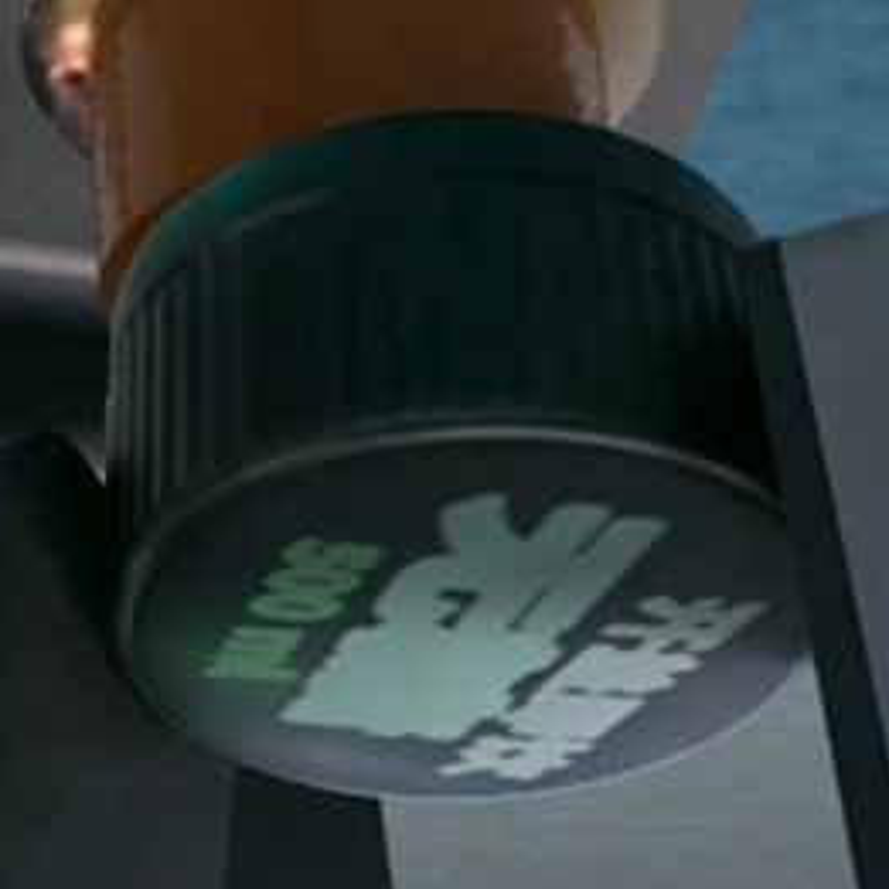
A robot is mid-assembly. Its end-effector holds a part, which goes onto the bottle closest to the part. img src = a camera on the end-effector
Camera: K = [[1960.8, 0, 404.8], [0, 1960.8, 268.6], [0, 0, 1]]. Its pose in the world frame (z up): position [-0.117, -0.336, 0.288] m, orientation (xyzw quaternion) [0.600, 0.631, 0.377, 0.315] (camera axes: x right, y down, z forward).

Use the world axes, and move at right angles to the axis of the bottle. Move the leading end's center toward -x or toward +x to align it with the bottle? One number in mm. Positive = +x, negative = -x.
+0.9
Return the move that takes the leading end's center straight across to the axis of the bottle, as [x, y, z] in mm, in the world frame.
[0.9, -3.7, 0.0]
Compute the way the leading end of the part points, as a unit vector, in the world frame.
[0.17, 0.04, -0.98]
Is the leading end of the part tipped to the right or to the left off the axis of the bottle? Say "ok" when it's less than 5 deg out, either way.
ok
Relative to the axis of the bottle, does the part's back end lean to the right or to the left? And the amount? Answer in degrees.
left, 1 deg
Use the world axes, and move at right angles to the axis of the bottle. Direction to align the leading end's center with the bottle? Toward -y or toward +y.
-y
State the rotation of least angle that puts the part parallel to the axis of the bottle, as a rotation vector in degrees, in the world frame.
[-2, 10, 0]
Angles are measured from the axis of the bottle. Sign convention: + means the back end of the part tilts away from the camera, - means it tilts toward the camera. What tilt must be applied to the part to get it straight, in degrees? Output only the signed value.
+10
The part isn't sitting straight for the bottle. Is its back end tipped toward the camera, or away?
Toward
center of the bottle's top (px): (364, 296)
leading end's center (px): (447, 342)
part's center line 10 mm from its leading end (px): (458, 522)
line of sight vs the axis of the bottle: 60 deg
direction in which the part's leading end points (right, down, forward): [-0.03, -0.75, 0.66]
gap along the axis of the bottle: 3.0 mm
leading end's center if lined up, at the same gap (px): (367, 352)
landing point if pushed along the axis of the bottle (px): (443, 285)
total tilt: 10 deg
